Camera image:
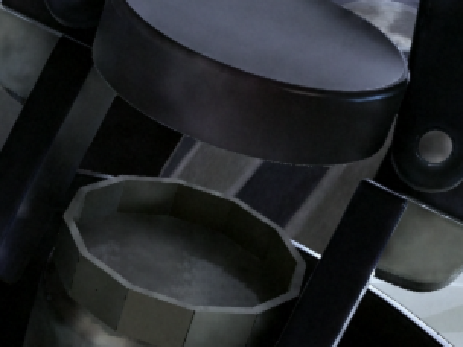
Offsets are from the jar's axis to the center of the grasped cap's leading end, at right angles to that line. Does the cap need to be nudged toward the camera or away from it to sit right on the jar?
Toward it
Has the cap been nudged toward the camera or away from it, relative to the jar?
Away from it
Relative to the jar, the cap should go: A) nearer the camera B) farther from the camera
A
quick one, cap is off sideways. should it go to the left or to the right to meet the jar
to the left
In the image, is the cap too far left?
No
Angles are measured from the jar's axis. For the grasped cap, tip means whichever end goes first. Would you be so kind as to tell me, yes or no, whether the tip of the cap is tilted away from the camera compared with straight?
No
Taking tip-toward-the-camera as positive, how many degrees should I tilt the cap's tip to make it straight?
-2 degrees
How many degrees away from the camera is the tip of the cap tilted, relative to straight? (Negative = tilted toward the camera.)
-2°
